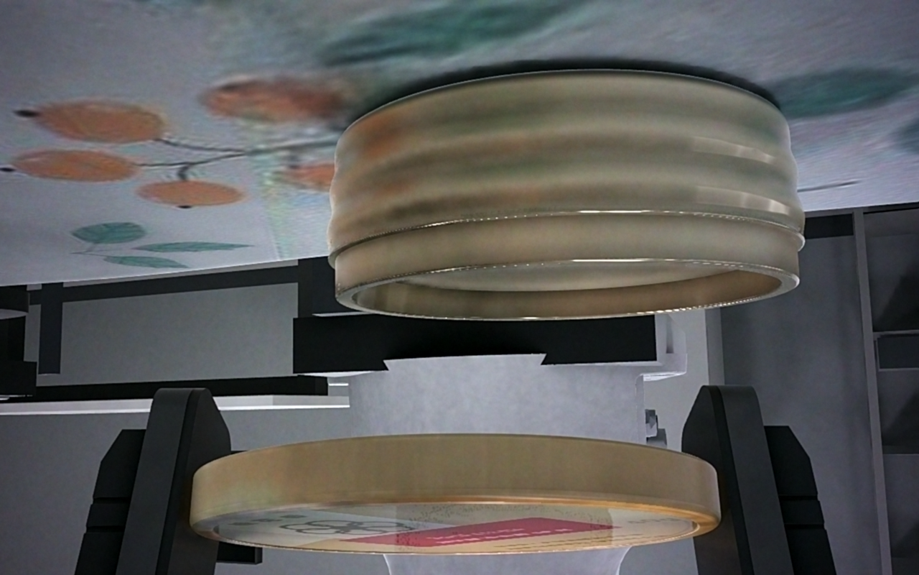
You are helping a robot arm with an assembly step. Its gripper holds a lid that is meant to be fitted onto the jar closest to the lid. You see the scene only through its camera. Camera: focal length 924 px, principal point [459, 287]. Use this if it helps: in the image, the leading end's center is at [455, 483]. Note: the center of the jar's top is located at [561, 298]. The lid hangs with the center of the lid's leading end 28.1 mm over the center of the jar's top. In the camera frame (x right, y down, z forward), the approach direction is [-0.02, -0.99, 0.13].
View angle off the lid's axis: 82 degrees
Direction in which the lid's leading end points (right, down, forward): [-0.01, -0.94, 0.35]

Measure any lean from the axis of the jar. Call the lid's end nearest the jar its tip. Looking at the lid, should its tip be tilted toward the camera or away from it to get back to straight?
toward

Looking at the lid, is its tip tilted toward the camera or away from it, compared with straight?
away
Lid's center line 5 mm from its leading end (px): [455, 518]
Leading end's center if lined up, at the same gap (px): [567, 477]
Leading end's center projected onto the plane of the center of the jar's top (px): [451, 294]
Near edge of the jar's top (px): [577, 262]

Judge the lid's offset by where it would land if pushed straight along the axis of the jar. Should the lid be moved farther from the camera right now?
Yes

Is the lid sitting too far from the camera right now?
No
